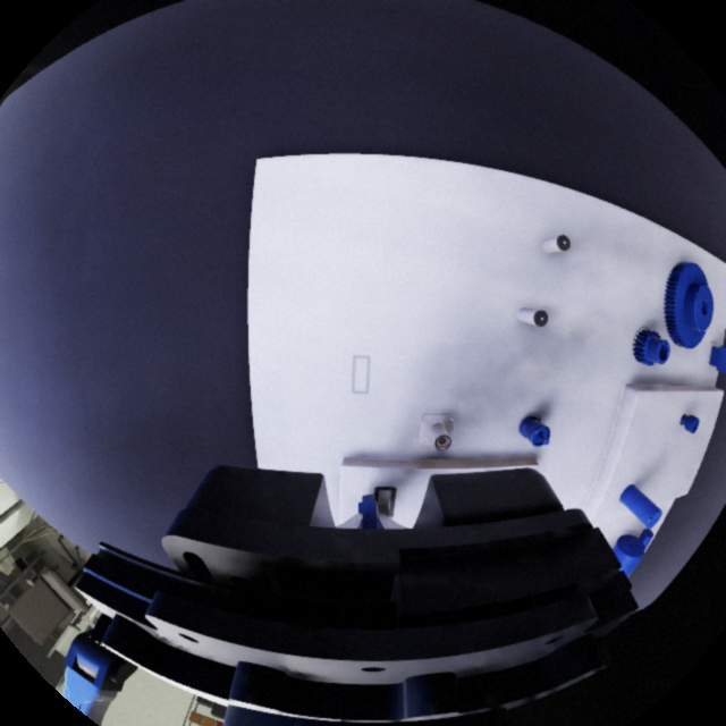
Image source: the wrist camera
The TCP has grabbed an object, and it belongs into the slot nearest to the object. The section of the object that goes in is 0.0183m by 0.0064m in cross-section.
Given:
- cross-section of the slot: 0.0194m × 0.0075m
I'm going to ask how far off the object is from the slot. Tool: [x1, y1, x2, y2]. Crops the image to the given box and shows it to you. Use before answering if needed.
[300, 440, 420, 560]
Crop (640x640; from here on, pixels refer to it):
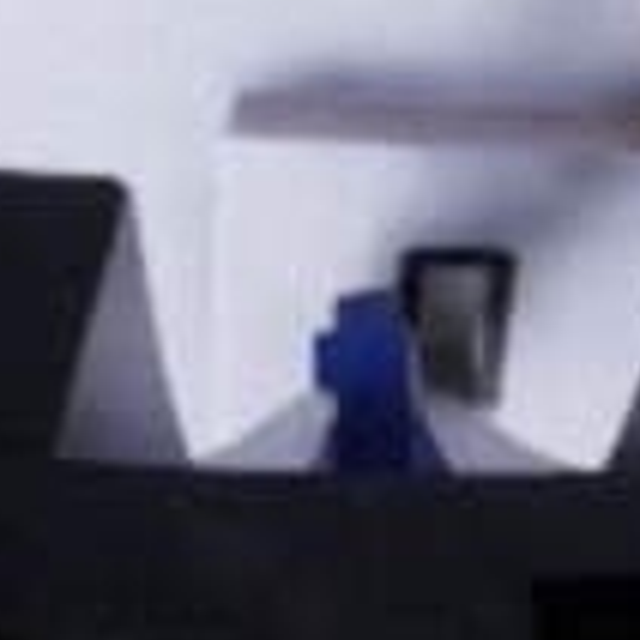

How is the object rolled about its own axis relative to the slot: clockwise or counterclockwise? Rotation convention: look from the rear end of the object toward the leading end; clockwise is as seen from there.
counterclockwise

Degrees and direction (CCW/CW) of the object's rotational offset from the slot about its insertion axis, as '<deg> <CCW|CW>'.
12 CCW

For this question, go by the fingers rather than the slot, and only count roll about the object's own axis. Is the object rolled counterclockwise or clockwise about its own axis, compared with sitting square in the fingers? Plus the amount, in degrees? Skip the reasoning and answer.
counterclockwise, 10°

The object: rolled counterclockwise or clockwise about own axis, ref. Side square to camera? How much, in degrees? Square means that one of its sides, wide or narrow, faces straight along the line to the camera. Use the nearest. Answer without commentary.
counterclockwise, 10°

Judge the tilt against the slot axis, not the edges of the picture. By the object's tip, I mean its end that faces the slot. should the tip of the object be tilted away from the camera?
no

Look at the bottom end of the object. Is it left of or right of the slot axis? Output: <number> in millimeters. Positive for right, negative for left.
-7.6

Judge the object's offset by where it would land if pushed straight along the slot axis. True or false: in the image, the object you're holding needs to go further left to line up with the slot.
False
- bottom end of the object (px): (379, 363)
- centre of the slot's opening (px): (450, 337)
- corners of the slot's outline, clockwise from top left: (422, 266), (494, 268), (477, 404), (408, 401)
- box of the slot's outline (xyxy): [408, 266, 494, 404]
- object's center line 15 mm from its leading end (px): (377, 443)
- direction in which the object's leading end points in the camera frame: [0.04, -0.10, 0.99]
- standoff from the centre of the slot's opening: 4.7 mm
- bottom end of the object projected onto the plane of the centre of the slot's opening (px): (379, 335)
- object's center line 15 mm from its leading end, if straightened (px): (377, 458)
